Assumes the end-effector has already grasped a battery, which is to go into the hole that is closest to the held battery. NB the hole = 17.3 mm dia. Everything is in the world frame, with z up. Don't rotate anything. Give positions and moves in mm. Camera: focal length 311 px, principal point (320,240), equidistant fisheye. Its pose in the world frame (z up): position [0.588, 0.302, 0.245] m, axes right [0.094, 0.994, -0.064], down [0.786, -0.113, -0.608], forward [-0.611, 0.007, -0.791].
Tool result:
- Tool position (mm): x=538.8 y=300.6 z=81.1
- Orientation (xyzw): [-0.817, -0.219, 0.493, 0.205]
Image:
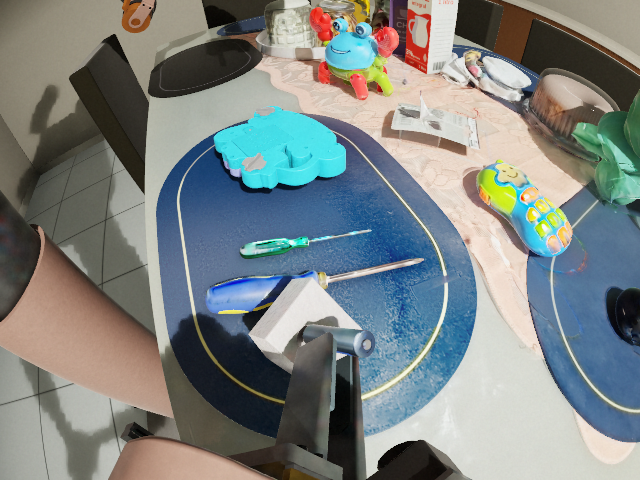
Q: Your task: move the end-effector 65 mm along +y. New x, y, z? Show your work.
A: Now at x=538.8 y=300.6 z=81.1
Move by x=0.0 y=65.0 z=0.0
x: 538.8 + 0.0 = 538.8
y: 300.6 + 65.0 = 365.6
z: 81.1 + 0.0 = 81.1
So: x=538.8 y=365.6 z=81.1

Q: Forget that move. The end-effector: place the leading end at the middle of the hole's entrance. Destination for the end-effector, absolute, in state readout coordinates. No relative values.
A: x=539.6 y=298.5 z=78.4

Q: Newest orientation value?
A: [-0.817, -0.219, 0.493, 0.205]
